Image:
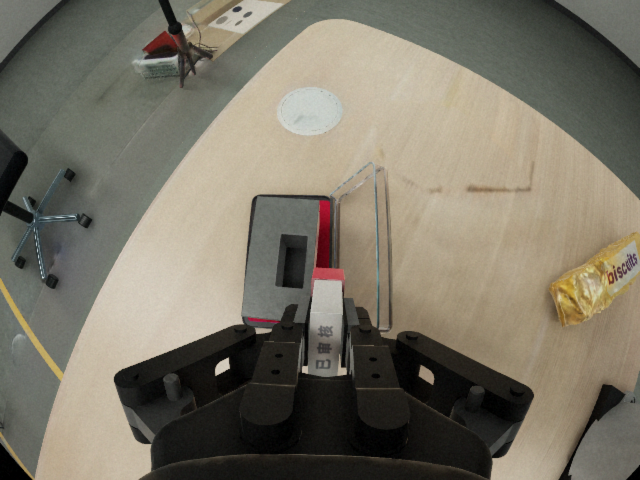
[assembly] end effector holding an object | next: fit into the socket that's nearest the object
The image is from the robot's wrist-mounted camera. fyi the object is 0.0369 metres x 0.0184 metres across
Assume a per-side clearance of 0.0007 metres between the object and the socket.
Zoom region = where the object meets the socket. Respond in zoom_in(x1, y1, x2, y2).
zoom_in(210, 180, 440, 410)
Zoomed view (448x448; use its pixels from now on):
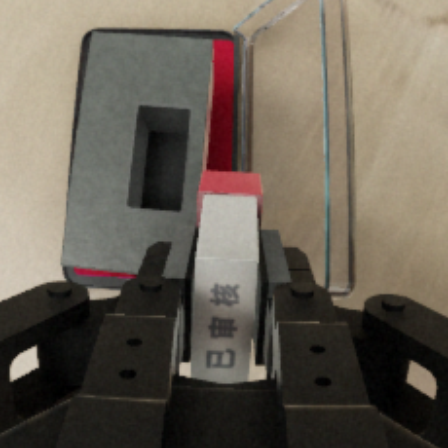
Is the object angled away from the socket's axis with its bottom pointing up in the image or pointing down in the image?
Up
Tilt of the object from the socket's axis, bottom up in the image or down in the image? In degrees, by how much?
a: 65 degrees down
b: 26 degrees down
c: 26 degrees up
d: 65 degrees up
c
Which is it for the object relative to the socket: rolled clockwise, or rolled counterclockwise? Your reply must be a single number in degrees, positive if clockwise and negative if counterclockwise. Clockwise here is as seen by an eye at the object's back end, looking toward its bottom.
-1
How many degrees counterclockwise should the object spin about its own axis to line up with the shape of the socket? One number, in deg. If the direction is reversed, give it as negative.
-1
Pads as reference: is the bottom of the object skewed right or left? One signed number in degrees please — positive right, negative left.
1
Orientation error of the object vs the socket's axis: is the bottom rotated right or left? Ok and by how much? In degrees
Right, 2 degrees
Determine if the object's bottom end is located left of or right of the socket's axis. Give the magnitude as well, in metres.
Right, 0.0245 m
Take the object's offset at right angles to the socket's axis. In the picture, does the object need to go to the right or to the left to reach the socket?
It needs to go to the left.
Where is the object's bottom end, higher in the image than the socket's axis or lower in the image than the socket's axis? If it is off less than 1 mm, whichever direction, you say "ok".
Lower
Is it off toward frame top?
No
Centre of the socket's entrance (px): [159, 157]
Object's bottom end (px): [228, 226]
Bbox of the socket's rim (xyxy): [126, 105, 190, 211]
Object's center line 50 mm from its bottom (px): [224, 298]
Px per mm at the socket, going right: 2.7
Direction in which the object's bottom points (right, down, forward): [0.04, -0.18, 0.98]
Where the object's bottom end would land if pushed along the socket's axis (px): [226, 230]
